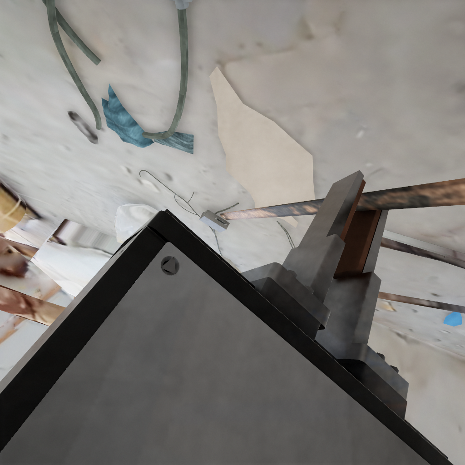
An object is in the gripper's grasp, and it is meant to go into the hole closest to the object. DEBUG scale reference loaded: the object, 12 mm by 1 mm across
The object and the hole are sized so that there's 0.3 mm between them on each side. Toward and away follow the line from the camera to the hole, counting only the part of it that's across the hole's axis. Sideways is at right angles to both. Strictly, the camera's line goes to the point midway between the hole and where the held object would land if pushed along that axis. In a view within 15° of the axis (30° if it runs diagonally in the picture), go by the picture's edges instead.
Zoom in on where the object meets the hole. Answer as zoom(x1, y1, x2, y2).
zoom(160, 170, 260, 270)
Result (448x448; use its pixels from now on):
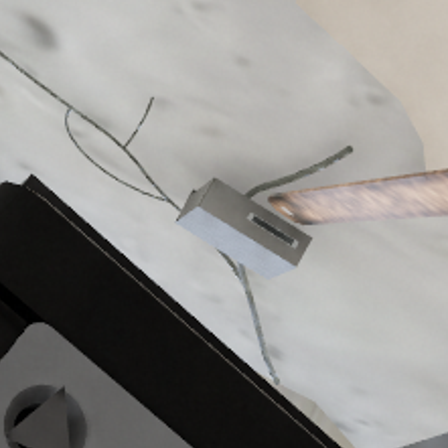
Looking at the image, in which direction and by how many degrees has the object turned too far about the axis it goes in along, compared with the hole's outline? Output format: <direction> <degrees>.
clockwise 5.6
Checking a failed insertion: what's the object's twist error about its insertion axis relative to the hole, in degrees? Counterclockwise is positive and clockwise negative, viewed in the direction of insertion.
-5.6°
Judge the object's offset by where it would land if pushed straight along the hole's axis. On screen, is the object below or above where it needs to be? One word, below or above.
above
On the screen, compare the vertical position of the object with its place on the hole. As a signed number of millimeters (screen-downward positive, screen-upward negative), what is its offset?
-4 mm
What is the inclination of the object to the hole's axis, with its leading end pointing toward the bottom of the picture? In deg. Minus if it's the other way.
-6.6
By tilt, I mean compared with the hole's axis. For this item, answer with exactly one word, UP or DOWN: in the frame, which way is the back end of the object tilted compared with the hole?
DOWN
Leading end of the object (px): [280, 210]
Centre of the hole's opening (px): [273, 230]
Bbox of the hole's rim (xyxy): [251, 215, 294, 245]
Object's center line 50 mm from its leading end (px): [341, 204]
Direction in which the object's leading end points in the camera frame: [-0.31, -0.02, 0.95]
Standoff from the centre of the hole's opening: 3 mm
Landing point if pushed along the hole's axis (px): [277, 212]
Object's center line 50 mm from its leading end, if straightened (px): [340, 176]
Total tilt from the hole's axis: 7.3°
